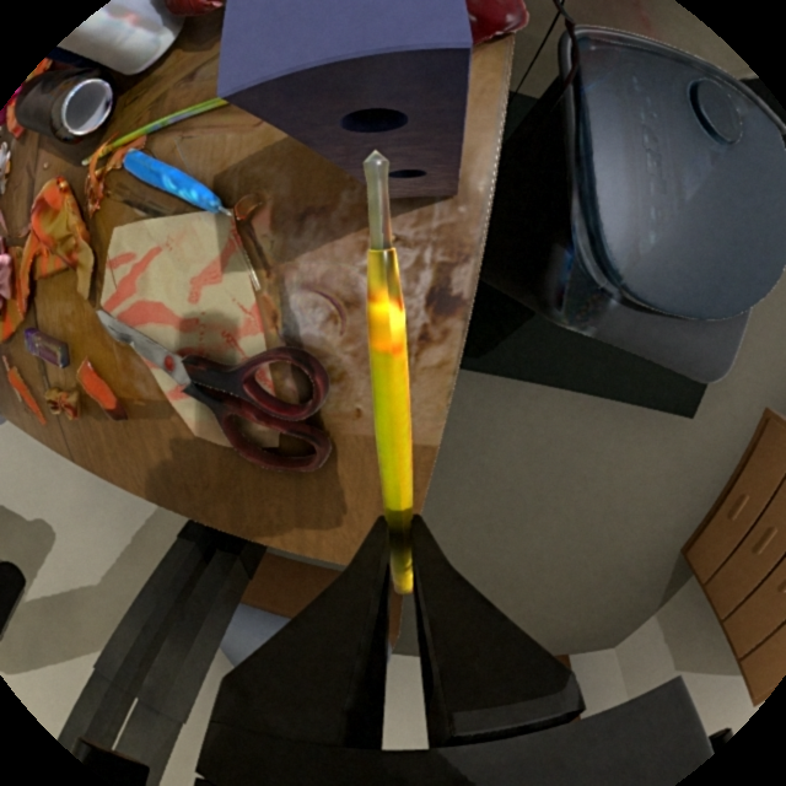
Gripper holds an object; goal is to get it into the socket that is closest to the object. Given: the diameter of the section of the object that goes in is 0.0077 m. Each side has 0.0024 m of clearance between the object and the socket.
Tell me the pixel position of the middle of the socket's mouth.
(374, 121)
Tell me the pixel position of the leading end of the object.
(375, 149)
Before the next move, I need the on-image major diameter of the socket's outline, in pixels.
70 px
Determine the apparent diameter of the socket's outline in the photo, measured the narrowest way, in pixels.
24 px
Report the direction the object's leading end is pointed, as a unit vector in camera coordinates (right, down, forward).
[-0.05, -0.84, -0.55]
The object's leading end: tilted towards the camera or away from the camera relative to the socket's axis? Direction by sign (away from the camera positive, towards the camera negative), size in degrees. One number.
-9.2
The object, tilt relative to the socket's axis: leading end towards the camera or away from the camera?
Towards
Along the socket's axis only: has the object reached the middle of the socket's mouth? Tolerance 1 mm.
No
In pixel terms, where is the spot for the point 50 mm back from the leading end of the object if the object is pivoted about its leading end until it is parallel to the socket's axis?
(391, 414)
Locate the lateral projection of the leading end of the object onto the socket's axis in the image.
(376, 154)
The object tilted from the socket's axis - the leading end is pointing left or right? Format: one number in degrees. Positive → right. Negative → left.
-0.2
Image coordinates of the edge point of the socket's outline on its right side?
(408, 120)
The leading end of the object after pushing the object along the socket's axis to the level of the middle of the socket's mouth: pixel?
(373, 116)
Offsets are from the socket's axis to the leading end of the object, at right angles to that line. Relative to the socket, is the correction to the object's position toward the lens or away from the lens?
Away from the lens
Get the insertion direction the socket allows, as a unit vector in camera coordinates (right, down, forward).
[-0.05, -0.91, -0.41]
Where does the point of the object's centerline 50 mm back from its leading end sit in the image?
(391, 395)
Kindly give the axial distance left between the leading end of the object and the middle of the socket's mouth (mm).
6.9 mm
